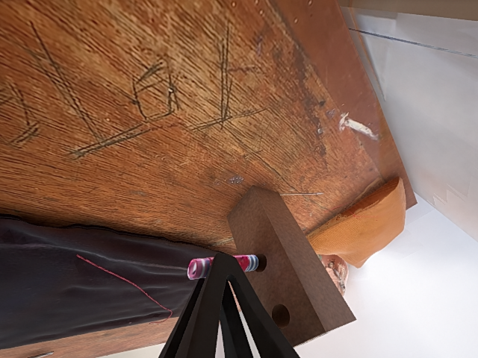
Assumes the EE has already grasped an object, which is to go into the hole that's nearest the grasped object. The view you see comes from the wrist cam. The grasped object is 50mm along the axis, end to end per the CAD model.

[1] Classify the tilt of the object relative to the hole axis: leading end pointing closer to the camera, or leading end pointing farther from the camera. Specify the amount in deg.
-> Farther, 1.6 deg
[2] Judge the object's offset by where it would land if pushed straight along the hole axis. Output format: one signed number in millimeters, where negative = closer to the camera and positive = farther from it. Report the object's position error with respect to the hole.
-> 3.8
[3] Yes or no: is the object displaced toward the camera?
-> No
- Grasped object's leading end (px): (253, 262)
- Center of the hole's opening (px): (259, 262)
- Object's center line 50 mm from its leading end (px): (191, 269)
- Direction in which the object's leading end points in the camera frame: [0.77, 0.18, 0.62]
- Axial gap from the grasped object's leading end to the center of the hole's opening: 3.3 mm
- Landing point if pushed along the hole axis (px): (256, 262)
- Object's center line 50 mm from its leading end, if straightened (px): (191, 263)
